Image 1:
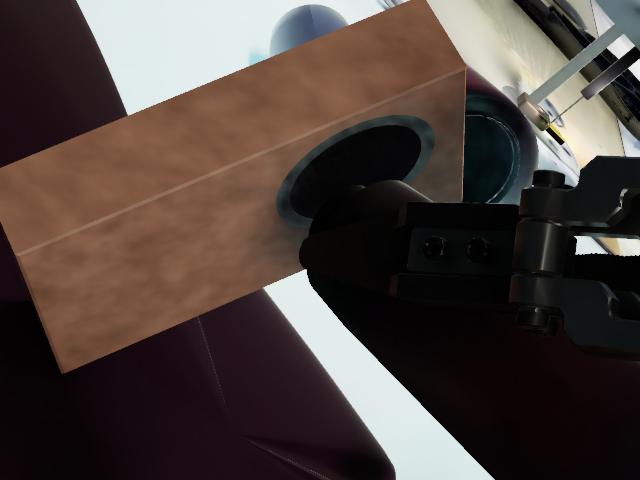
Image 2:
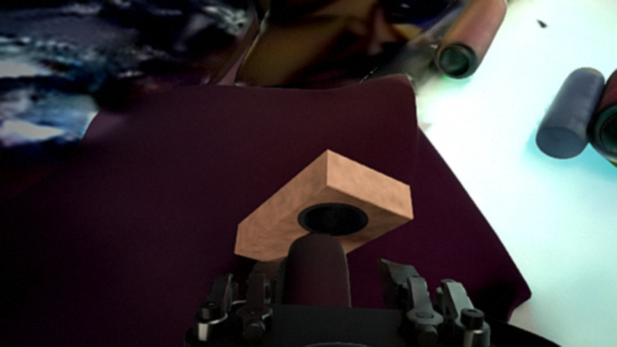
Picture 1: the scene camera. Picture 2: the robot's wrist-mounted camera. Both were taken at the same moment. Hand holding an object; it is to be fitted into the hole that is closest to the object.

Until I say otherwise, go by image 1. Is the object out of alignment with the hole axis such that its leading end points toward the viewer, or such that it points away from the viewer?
away

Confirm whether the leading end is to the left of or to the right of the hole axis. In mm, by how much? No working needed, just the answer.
8.6 mm left

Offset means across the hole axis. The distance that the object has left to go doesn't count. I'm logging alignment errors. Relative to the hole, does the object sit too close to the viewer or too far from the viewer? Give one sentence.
It sits too close to the viewer.

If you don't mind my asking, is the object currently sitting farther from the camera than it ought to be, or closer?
closer

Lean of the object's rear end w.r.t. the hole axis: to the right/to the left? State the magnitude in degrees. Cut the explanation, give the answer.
16° right
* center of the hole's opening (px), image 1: [356, 173]
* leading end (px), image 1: [338, 217]
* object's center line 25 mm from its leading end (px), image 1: [407, 279]
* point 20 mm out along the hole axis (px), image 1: [393, 239]
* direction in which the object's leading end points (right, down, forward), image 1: [-0.61, -0.56, 0.55]
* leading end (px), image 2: [317, 241]
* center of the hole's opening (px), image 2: [332, 220]
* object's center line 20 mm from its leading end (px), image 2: [316, 269]
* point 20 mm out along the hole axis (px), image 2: [332, 252]
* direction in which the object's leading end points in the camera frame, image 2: [0.04, -0.62, 0.79]
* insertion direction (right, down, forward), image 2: [0.04, -0.83, 0.56]
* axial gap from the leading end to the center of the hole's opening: 10.9 mm
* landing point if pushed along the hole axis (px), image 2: [318, 224]
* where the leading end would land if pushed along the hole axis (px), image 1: [318, 180]

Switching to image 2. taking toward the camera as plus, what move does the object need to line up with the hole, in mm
+5.7 mm

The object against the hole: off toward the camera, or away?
away
